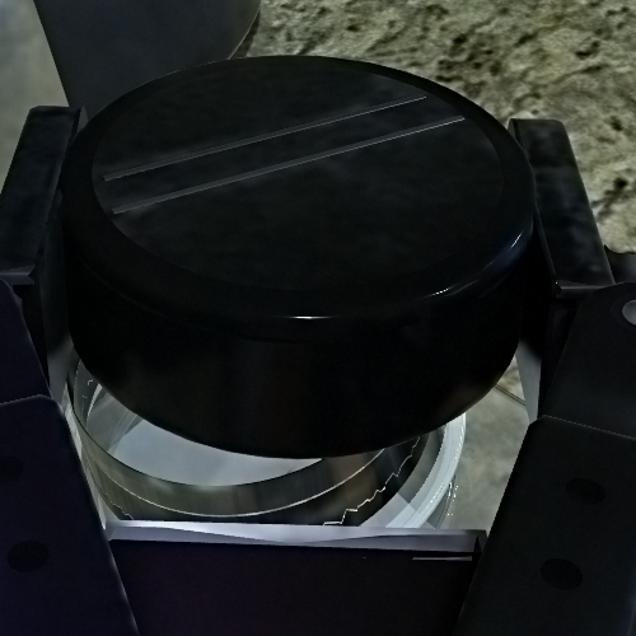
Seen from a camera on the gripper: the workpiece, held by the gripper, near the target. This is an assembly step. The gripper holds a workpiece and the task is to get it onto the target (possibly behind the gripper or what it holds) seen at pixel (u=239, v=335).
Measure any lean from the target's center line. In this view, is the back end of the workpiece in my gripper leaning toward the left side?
No

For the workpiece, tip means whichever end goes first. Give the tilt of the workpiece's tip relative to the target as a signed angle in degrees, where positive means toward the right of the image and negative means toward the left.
-10.8°

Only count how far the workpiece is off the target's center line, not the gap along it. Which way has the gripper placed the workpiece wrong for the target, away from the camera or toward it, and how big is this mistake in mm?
Toward the camera, 5.6 mm.

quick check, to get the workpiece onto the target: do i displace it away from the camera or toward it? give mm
away from the camera, 5.6 mm

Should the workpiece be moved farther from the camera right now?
Yes

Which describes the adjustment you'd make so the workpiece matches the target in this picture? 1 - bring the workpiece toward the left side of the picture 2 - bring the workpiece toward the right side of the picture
1

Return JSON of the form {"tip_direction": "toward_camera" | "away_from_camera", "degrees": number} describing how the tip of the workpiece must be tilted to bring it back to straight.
{"tip_direction": "away_from_camera", "degrees": 6.3}

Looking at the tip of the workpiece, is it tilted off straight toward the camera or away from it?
Toward
